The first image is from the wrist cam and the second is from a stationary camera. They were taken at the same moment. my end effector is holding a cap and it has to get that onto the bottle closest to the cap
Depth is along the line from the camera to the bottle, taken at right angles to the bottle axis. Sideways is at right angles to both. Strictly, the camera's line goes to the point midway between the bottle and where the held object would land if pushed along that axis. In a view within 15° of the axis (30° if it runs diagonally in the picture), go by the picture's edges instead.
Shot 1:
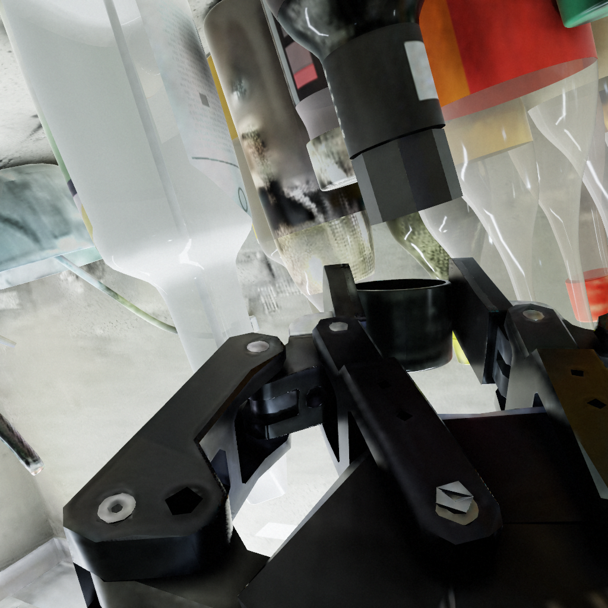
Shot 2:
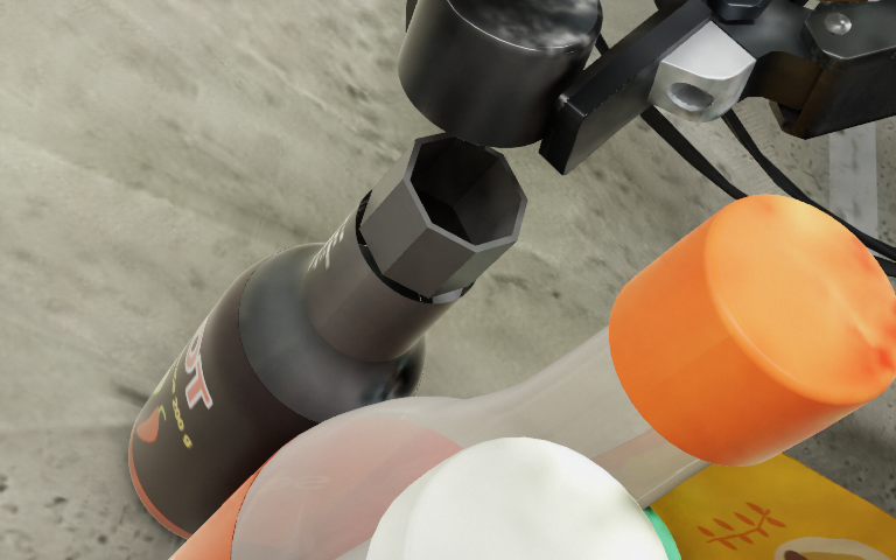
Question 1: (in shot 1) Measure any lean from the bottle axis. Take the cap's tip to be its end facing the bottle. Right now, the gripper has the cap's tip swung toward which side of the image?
Right

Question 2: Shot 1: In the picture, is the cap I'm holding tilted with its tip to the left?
No

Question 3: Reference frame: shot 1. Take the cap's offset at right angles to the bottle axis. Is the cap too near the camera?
Yes

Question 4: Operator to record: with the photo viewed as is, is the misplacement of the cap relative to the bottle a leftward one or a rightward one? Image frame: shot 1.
Leftward

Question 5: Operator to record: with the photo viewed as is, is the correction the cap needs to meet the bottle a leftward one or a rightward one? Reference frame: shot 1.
Rightward
